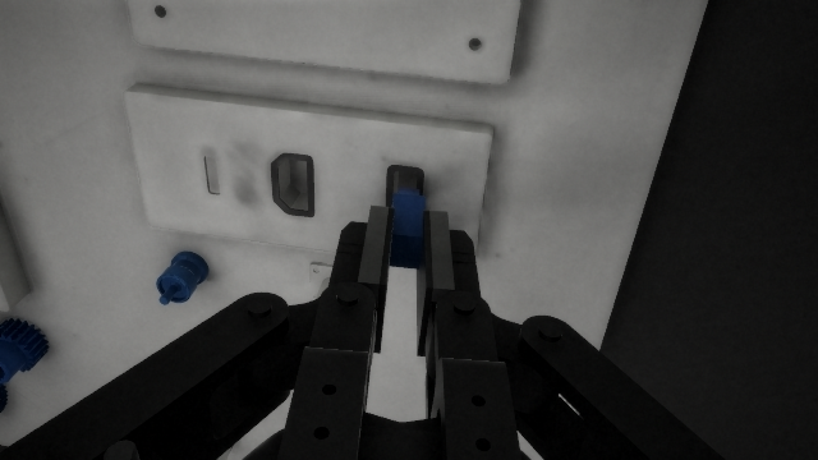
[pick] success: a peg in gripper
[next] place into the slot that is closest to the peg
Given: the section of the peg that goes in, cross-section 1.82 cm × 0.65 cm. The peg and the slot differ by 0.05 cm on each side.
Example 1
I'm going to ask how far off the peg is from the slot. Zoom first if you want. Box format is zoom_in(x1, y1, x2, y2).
zoom_in(340, 130, 490, 280)
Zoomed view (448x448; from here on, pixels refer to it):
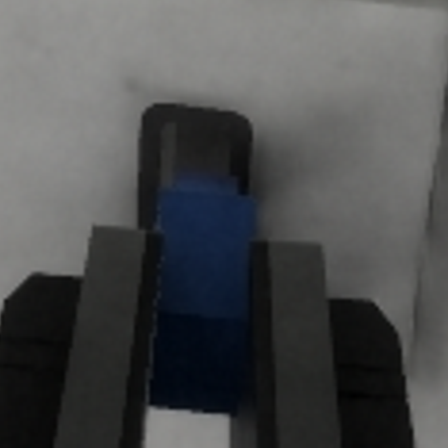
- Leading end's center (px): (198, 254)
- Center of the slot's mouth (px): (191, 207)
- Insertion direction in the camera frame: [0.15, -0.53, 0.84]
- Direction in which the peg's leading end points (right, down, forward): [0.00, -0.40, 0.92]
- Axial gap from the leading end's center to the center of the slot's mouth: 6 mm
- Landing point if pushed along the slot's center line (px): (207, 223)
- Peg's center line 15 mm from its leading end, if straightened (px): (173, 331)
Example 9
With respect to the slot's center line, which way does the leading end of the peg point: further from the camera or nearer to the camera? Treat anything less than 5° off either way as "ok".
Further
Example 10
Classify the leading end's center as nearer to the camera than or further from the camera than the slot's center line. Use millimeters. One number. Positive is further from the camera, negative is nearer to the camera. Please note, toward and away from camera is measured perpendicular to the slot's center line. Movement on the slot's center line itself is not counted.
1
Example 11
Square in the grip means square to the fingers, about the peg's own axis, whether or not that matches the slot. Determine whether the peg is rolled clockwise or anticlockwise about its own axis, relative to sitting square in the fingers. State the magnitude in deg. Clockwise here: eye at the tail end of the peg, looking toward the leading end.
1° clockwise
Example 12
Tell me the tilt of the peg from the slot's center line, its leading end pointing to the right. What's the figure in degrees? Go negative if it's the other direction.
-6
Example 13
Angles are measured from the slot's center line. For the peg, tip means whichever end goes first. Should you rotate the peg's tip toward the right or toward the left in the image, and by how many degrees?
Toward the right, 6°
